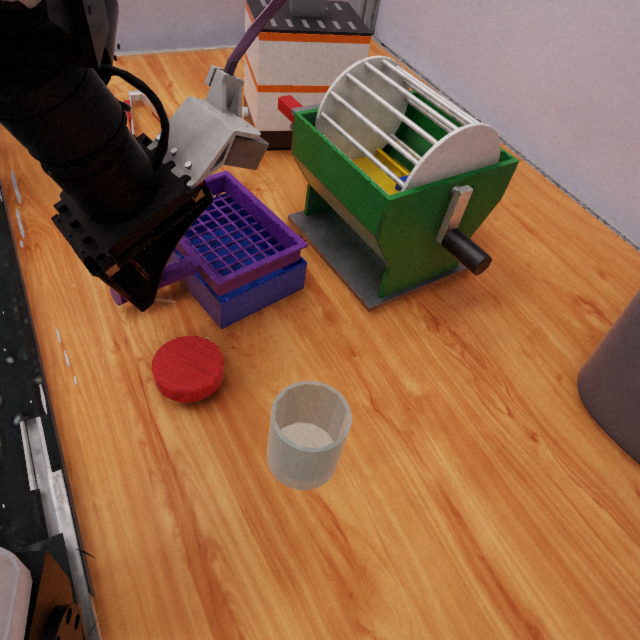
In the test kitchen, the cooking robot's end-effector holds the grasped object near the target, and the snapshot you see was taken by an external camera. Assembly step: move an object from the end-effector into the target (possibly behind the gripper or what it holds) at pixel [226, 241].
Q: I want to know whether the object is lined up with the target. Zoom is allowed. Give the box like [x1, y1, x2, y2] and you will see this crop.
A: [90, 160, 360, 430]
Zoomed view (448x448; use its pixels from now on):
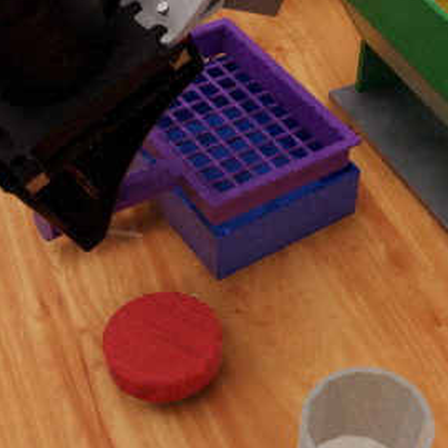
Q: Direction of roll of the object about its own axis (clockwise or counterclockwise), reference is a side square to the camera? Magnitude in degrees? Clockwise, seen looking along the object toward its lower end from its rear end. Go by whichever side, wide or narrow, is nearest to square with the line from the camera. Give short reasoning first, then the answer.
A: Across its lower end, its midline runs from (150, 156) to (283, 104)
Square to the camera, that would run from (139, 126) to (297, 132)
So it's rolled about 34° counterclockwise
So: 34 degrees counterclockwise
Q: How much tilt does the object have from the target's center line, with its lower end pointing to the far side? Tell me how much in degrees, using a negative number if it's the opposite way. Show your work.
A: Lower end at (220, 129)
20 mm back along its center line: (220, 103)
If it were straight, that would be at (219, 103)
The difference has a component of 0.2 px to the near side
At about 1.06 px/mm, that's 0.2 / 1.06 = 0.2 mm
Its rear end leans asin(0.2 / 20) = 1° that way, so its lower end points to the far side
So: 1
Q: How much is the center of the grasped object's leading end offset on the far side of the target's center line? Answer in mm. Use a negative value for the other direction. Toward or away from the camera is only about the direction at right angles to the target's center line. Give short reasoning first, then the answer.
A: Lower end at (220, 129), target at (225, 134)
Gap along the axis ≈ 8.9 mm
Pushed straight in, it lands at (220, 140)
Its miss has a component of 6.0 px to the near side
Scale that way ≈ 1.06 px/mm
Offset = 6.0 / 1.06 = 5.7 mm
So: -5.7
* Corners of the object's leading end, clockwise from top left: (94, 93), (224, 49), (347, 165), (213, 227)
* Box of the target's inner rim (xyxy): [99, 54, 355, 233]
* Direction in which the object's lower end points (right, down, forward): [-0.15, 0.65, 0.75]
